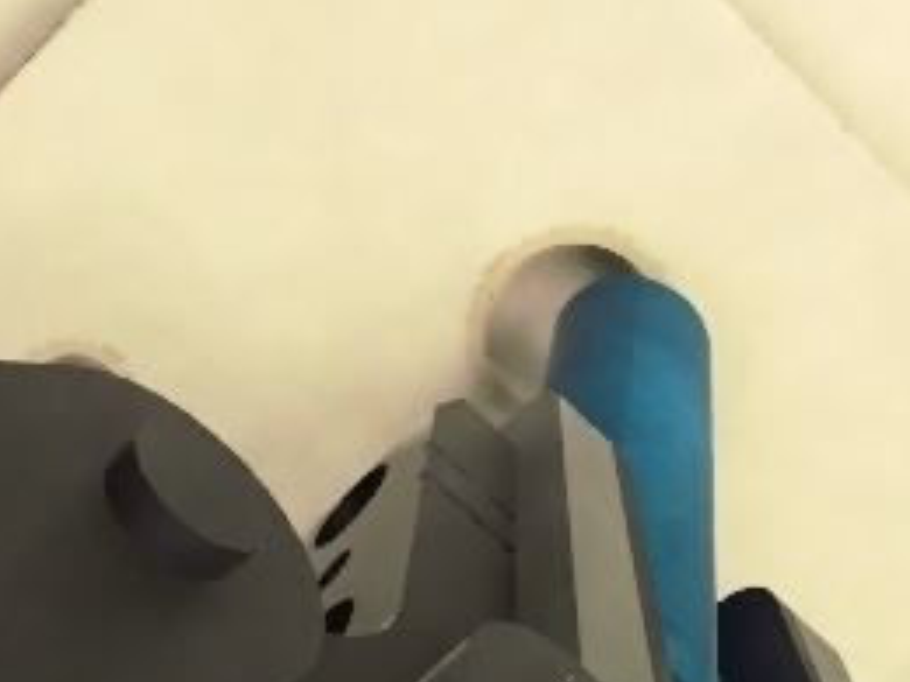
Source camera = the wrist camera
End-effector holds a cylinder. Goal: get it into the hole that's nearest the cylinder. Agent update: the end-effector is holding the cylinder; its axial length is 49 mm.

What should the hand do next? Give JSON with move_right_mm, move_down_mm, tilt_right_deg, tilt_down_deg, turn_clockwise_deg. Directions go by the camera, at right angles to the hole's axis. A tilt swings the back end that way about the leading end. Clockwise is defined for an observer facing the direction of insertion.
{"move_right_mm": -4.9, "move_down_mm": -0.3, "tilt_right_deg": 16, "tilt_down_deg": -11, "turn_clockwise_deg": 0}
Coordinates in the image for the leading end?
[631, 346]
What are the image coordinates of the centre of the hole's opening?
[572, 330]
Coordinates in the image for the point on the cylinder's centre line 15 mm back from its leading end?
[622, 431]
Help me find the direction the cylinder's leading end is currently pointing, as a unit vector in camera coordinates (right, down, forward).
[0.15, -0.40, 0.90]
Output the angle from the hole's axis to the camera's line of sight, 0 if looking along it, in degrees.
22°
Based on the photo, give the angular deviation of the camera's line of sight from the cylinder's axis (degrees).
30°
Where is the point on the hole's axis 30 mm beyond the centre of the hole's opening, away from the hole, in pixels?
[648, 450]
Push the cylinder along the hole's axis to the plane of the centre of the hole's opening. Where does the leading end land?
[619, 330]
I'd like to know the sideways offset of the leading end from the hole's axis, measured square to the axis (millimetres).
4.9 mm
